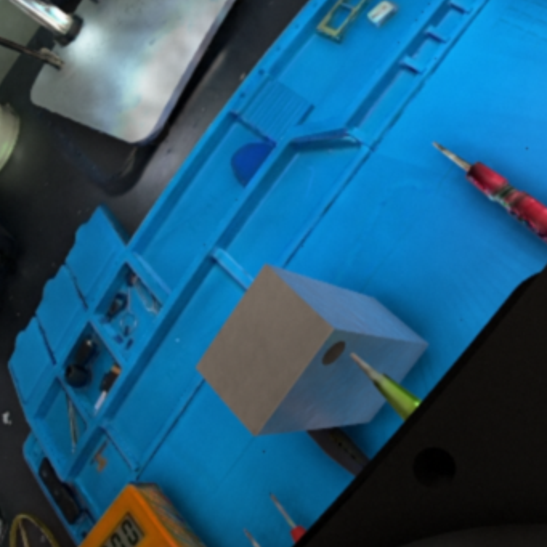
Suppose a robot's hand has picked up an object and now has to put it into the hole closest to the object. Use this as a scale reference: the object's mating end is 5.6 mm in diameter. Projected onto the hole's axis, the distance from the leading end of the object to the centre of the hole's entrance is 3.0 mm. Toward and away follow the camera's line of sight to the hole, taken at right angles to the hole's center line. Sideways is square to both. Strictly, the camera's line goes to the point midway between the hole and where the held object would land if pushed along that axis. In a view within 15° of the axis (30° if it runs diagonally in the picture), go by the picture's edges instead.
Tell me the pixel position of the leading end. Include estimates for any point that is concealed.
(351, 354)
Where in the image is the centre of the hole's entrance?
(333, 353)
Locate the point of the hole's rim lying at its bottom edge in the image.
(322, 364)
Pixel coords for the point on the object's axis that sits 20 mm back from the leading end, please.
(402, 401)
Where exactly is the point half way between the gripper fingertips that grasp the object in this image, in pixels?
(536, 510)
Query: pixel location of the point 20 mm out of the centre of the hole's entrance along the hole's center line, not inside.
(384, 400)
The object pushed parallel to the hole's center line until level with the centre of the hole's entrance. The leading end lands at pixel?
(344, 347)
